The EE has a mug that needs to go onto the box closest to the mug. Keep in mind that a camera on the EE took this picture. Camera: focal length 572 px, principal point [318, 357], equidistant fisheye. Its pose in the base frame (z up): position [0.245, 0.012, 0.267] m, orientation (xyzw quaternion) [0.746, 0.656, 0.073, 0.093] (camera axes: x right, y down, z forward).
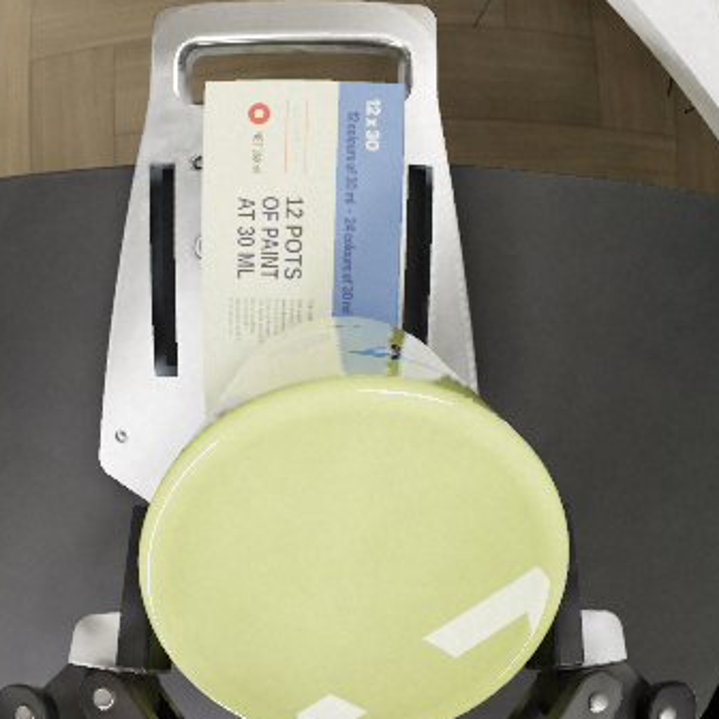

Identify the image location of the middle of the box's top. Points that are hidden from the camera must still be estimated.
[298, 361]
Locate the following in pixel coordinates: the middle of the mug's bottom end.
[343, 442]
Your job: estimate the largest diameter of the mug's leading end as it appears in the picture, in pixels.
247
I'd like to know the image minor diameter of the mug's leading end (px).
234
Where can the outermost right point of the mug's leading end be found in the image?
[466, 444]
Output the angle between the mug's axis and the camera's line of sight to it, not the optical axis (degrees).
18.1
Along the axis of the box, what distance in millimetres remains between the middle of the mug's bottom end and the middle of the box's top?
Hard to tell from nearly end-on: roughly 16 to 38 mm. A side view would help.
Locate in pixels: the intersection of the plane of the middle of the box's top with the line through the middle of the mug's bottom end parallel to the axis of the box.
[341, 420]
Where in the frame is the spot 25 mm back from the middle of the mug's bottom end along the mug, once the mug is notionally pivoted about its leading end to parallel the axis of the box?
[345, 473]
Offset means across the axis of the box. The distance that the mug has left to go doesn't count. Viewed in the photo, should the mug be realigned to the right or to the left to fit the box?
Left
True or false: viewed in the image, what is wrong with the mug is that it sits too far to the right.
True
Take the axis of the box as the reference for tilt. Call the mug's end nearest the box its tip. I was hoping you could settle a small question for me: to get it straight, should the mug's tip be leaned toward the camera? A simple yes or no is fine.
Yes
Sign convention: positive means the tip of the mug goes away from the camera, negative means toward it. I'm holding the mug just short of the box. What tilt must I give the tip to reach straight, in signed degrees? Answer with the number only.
-4.0
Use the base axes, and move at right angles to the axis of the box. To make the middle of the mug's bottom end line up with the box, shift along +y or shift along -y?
-y
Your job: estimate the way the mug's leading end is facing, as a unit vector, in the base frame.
[0.07, -0.01, -1.00]
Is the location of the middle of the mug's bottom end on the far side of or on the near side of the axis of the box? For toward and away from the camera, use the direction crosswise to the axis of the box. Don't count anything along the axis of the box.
far side
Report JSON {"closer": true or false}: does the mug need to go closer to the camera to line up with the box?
{"closer": true}
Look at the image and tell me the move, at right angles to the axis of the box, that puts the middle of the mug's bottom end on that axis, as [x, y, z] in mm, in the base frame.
[-24.7, -13.1, 0.0]
